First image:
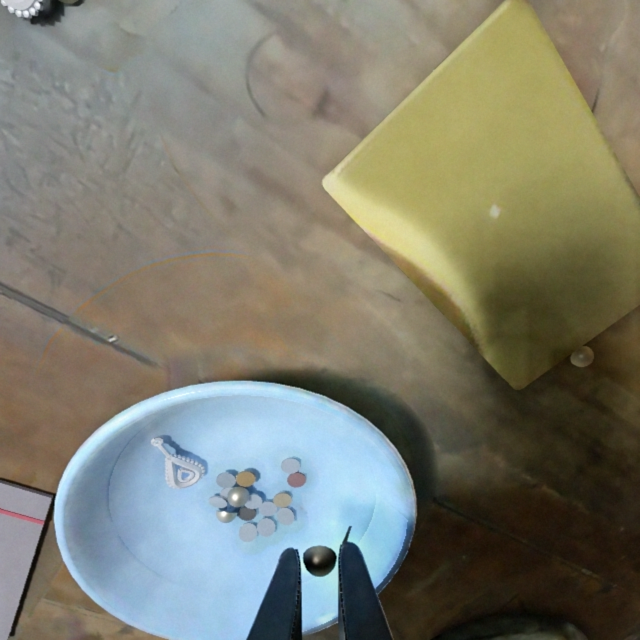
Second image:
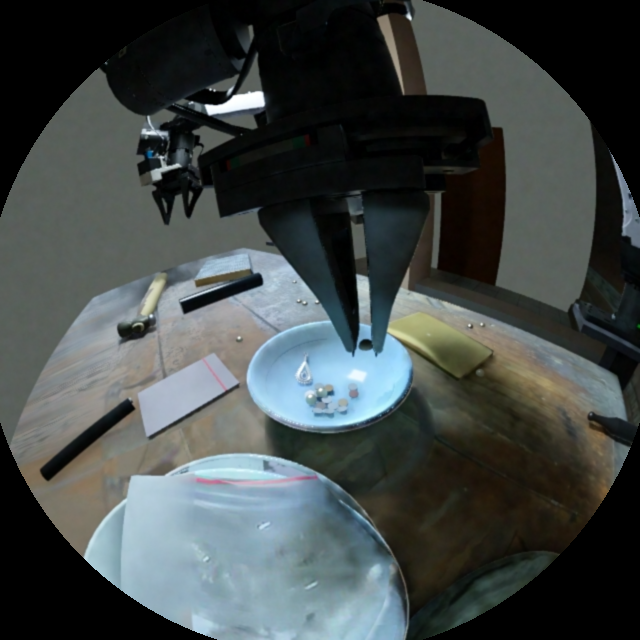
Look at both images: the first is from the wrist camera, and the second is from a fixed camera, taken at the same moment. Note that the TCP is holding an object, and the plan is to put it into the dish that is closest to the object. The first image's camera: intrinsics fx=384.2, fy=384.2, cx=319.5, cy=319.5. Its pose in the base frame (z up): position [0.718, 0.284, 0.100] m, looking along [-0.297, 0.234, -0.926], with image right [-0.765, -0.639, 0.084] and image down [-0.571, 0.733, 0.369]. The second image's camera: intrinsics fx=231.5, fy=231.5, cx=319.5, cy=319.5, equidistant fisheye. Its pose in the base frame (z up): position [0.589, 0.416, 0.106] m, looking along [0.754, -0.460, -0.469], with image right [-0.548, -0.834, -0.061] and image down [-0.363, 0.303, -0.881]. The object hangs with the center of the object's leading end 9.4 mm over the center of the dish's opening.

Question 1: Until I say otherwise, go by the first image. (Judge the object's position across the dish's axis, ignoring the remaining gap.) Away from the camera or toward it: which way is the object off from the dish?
toward
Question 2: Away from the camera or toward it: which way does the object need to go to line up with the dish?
away
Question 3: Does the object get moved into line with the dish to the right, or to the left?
left
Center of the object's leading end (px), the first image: (319, 557)
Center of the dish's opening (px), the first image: (243, 538)
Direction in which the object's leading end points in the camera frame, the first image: [0.01, -0.40, 0.92]
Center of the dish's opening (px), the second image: (329, 360)
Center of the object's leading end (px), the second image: (366, 346)
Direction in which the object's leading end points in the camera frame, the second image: [0.16, 0.87, 0.47]
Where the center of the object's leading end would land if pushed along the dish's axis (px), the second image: (365, 360)
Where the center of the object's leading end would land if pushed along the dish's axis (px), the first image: (316, 522)
